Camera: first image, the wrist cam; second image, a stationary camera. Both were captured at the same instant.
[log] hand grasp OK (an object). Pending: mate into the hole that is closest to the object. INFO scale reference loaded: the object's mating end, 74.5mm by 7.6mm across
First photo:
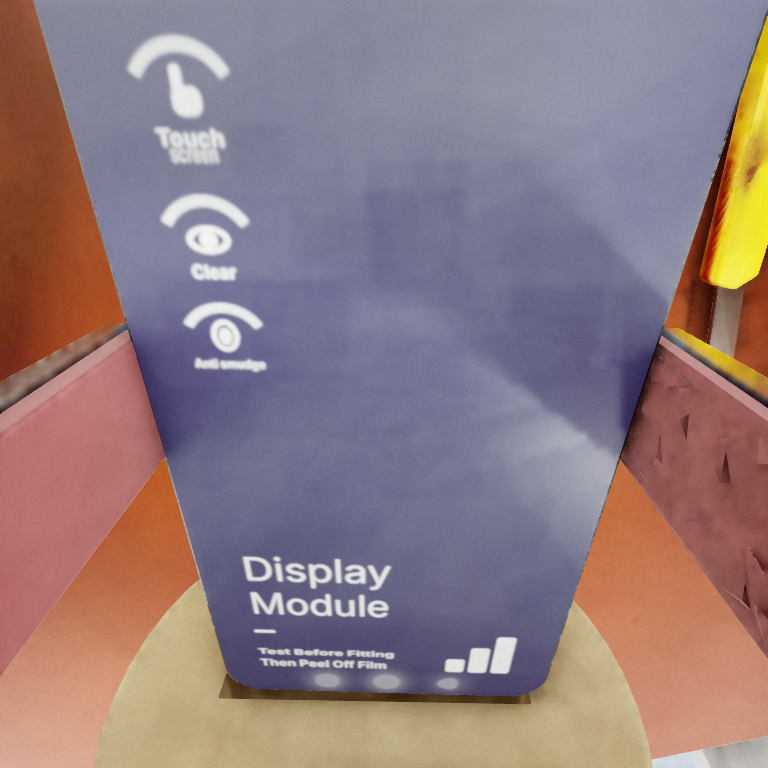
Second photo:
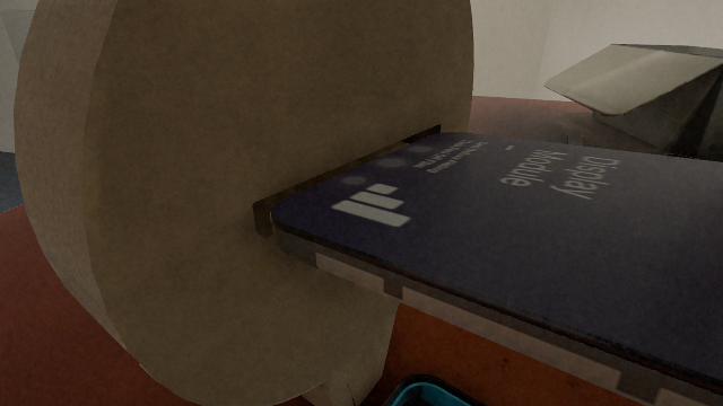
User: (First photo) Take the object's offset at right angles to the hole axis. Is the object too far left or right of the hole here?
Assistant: right
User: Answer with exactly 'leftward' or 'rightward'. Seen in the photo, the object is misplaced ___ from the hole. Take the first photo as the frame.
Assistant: rightward
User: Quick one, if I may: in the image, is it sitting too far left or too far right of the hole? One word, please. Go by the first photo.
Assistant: right
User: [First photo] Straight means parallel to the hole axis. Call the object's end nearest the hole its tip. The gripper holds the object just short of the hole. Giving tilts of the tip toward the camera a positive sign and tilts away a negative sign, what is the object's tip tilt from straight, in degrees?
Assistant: -4°
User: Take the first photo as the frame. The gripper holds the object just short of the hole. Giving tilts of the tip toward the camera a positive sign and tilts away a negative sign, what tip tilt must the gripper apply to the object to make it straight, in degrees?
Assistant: +4°
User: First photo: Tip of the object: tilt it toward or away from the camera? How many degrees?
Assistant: Toward, 4°
